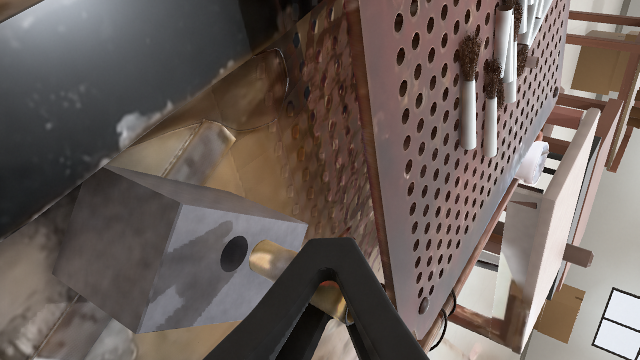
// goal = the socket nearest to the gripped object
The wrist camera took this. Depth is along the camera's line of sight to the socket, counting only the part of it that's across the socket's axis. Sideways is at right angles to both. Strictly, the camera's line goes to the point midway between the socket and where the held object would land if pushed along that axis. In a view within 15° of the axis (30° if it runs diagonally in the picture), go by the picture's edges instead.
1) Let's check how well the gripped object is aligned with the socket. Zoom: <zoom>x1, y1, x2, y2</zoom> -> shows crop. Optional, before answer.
<zoom>170, 190, 340, 360</zoom>
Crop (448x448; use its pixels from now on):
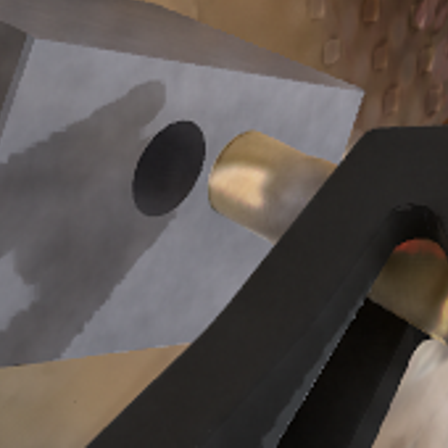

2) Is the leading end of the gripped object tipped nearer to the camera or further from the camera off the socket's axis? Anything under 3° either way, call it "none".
none

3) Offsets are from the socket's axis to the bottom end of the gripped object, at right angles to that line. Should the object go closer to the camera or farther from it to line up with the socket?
Closer

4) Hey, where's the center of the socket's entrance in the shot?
(170, 168)

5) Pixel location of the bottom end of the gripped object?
(235, 170)

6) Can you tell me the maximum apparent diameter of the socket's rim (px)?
104

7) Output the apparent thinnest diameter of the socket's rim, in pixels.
61

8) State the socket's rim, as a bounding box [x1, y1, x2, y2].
[132, 120, 205, 217]

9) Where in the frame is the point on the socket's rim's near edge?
(141, 155)

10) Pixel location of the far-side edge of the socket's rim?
(197, 181)

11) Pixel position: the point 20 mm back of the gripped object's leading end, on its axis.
(364, 235)

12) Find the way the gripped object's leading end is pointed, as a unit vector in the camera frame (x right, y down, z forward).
[-0.81, -0.30, 0.51]

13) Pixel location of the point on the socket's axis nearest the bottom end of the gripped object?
(216, 191)

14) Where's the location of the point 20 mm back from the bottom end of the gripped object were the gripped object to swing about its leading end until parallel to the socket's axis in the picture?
(364, 233)

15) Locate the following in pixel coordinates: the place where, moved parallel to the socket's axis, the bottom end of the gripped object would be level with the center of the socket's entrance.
(189, 148)
